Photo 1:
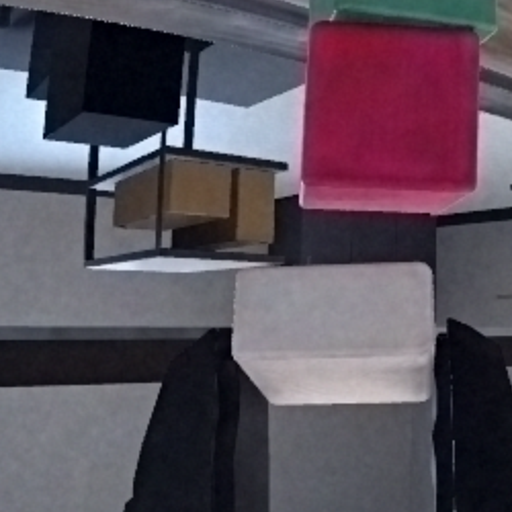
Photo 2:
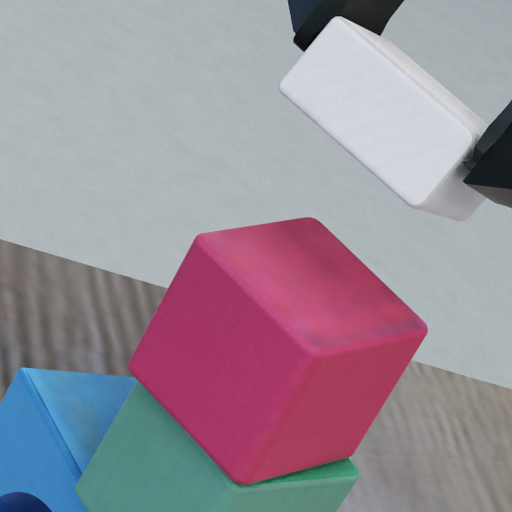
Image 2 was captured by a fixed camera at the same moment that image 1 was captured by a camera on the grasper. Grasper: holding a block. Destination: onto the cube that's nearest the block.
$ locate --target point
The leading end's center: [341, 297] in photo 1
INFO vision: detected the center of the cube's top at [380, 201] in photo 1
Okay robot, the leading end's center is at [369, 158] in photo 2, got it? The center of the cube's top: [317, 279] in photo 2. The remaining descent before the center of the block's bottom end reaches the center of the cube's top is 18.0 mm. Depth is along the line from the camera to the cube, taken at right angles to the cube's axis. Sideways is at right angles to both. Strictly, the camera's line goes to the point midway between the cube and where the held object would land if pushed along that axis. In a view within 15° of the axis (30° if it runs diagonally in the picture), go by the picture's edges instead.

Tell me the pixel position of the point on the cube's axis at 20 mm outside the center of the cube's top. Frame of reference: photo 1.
[378, 310]
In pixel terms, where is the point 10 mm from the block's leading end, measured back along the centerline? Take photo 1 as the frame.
[341, 353]
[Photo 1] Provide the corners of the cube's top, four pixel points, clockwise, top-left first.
[300, 185], [479, 192], [442, 215], [299, 210]
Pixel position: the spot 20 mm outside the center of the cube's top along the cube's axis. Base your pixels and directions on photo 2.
[376, 182]
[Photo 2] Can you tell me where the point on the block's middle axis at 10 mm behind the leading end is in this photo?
[410, 110]
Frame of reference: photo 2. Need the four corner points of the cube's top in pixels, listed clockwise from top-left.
[196, 229], [316, 211], [435, 328], [317, 353]
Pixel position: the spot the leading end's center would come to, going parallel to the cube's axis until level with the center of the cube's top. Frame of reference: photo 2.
[317, 244]
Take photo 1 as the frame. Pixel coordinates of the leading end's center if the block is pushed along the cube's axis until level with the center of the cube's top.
[343, 193]
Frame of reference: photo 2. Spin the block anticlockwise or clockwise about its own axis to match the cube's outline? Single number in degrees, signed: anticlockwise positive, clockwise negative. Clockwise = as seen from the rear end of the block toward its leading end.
-10
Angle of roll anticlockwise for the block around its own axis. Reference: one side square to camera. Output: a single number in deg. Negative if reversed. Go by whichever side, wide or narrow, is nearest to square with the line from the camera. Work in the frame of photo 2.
-16
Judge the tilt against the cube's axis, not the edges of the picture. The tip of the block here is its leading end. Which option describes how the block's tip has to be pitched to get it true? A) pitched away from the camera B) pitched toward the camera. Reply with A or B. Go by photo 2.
A
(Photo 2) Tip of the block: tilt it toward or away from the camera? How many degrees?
Away, 19°
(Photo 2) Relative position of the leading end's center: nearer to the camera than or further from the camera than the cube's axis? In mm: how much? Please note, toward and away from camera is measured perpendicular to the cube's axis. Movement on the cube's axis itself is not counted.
further, 10.3 mm
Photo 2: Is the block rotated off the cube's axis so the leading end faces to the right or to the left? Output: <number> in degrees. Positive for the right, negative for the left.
-9
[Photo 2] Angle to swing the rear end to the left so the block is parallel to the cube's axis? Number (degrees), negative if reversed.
9
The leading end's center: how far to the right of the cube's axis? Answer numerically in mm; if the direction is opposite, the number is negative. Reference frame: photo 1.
-6.6
